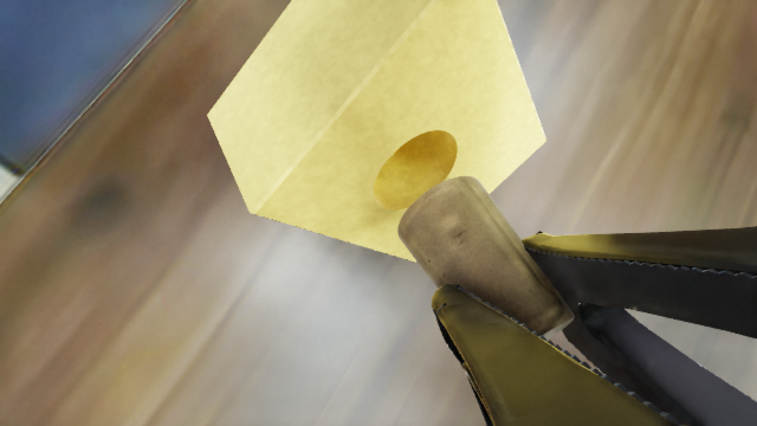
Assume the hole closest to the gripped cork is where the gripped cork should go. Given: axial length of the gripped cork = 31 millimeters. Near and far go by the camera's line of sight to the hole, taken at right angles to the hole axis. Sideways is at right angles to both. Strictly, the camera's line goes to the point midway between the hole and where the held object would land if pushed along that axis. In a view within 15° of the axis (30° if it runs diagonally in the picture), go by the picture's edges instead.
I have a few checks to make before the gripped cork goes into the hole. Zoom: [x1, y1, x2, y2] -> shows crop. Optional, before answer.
[240, 40, 590, 390]
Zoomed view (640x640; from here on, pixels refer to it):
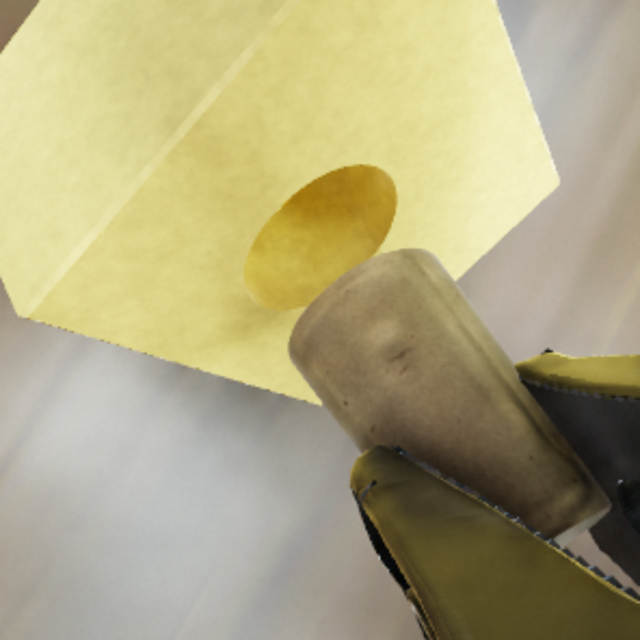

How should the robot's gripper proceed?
Swing the gripped cork's back end 3.7° right, pivoting on its leading end. Shift the gripped cork 1.9 mm right and 1.6 mm farther from the camera. Then guide it straight in.
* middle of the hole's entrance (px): (323,243)
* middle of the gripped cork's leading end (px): (364,313)
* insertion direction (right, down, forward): [-0.50, -0.68, 0.54]
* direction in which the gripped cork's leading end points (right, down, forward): [-0.44, -0.71, 0.55]
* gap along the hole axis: 12.4 mm
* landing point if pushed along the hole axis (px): (307,248)
